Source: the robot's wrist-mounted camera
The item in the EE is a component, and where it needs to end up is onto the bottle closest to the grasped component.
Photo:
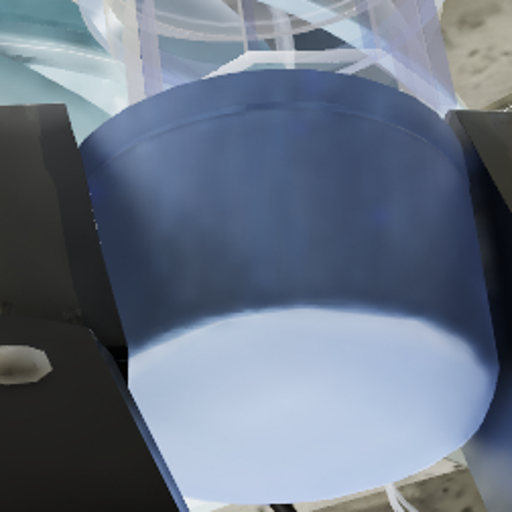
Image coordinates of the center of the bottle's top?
(294, 147)
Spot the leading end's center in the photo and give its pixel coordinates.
(260, 189)
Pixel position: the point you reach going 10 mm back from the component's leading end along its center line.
(274, 306)
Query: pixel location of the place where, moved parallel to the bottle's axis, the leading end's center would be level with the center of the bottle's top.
(254, 147)
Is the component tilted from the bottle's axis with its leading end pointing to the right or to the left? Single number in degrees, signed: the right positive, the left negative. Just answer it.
1
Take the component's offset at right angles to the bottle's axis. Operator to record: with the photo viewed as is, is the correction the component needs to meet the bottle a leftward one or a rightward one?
Rightward
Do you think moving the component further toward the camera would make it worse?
Yes
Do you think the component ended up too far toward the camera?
Yes
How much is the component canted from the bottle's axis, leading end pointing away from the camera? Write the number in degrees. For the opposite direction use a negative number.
-1
